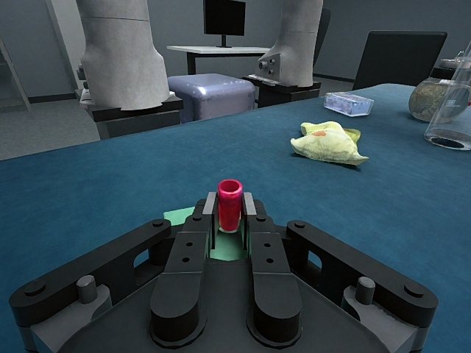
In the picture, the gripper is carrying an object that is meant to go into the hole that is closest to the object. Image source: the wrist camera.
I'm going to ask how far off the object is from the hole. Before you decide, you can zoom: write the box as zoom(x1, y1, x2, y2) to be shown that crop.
zoom(180, 160, 280, 260)
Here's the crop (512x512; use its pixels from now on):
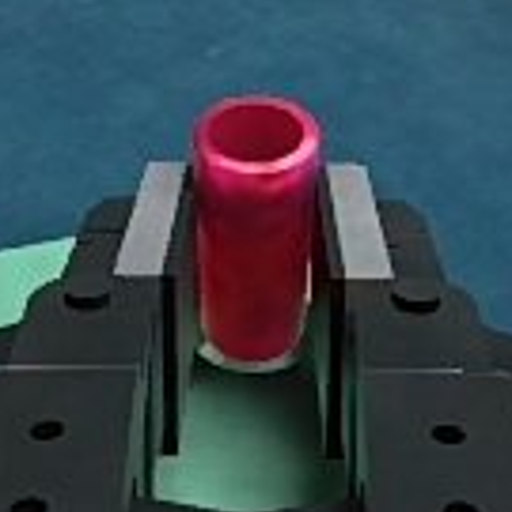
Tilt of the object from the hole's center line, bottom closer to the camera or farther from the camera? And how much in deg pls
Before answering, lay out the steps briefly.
If it were straight, the object would be seen about 46° from end-on
It's seen about 43° from end-on
Its top leans 46 - 43 = 3° closer to the camera, so its bottom points farther from the camera
=> Farther, 3°
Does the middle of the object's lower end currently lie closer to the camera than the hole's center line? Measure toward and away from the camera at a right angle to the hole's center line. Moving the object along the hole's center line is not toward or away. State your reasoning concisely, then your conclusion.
Bottom at [253, 327], hole at [252, 323]
Gap along the axis ≈ 2.0 mm
Pushed straight in, it lands at [253, 337]
Its miss has a component of 13.6 px closer to the camera
Scale that way ≈ 4.83 px/mm
Offset = 13.6 / 4.83 = 2.8 mm
=> Yes
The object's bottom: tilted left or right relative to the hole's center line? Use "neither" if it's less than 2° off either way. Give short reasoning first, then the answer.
Bottom at [253, 327]
30 mm back along its center line: [255, 166]
If it were straight, that would be at [258, 157]
The difference has a component of 3.6 px left
At about 7.75 px/mm, that's 3.6 / 7.75 = 0.5 mm
Its top leans asin(0.5 / 30) = 1° that way, so its bottom points right
=> neither
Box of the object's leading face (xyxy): [202, 290, 304, 366]
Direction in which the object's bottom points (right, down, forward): [-0.02, 0.82, 0.58]
